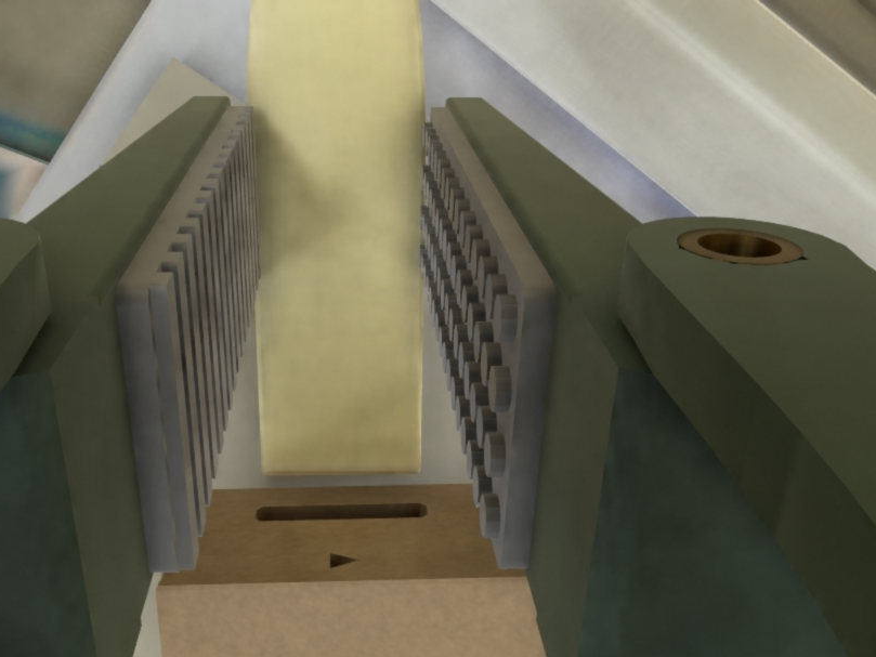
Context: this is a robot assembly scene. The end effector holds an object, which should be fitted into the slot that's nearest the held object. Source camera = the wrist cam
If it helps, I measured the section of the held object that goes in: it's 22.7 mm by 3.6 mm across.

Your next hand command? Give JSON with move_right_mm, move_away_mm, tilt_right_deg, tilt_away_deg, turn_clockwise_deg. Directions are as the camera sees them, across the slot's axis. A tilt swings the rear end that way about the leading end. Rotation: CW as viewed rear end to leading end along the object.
{"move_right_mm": -0.2, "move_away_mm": -3.2, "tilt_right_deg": -1, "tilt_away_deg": -3, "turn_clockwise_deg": 2}
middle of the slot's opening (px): (341, 512)
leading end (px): (341, 473)
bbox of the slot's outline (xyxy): [253, 502, 428, 521]
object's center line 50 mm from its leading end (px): (337, 105)
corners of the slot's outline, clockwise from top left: (257, 506), (425, 502), (428, 517), (253, 521)
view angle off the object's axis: 72°
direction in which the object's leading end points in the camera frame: [0.00, 0.97, 0.25]
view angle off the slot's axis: 66°
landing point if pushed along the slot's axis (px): (342, 502)
